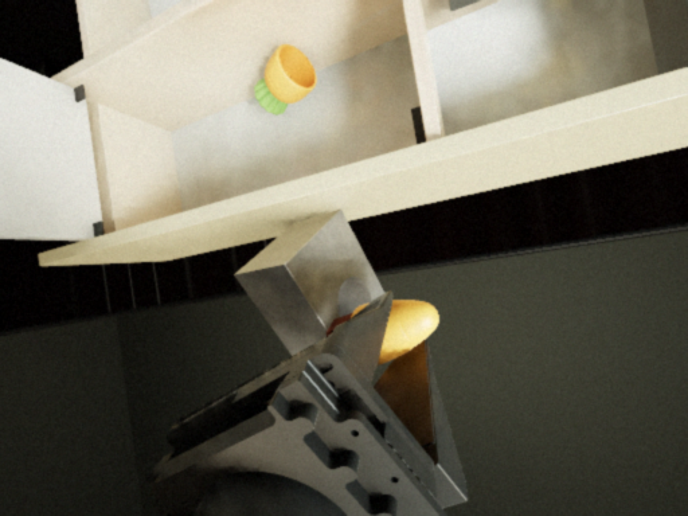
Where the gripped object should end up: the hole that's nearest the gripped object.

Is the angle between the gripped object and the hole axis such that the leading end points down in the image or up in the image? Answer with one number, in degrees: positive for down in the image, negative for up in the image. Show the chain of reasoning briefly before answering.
Leading end at (343, 342)
50 mm back along its center line: (406, 322)
If it were straight, that would be at (412, 343)
The difference has a component of 21.5 px up in the image
At about 1.86 px/mm, that's 21.5 / 1.86 = 11.6 mm
Its rear end leans asin(11.6 / 50) = 13° that way, so its leading end points down in the image
Final answer: 13
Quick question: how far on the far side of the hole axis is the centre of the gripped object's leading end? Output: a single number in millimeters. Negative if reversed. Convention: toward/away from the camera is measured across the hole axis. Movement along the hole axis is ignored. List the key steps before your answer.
Leading end at (343, 342), hole at (355, 304)
Gap along the axis ≈ 3.1 mm
Pushed straight in, it lands at (339, 342)
Its miss has a component of 17.2 px toward the camera
Scale that way ≈ 0.93 px/mm
Offset = 17.2 / 0.93 = 18.5 mm
Final answer: -18.5
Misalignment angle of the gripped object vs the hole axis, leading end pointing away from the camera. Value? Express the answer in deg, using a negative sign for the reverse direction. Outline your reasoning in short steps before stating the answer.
If it were straight, the gripped object would be seen about 50° from end-on
It's seen about 46° from end-on
Its rear end leans 50 - 46 = 4° toward the camera, so its leading end points away from the camera
Final answer: 4
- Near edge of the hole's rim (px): (337, 303)
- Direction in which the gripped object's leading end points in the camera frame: [-0.69, 0.38, 0.61]
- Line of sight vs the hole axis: 52 deg
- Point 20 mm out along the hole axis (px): (379, 302)
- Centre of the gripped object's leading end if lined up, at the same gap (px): (359, 304)
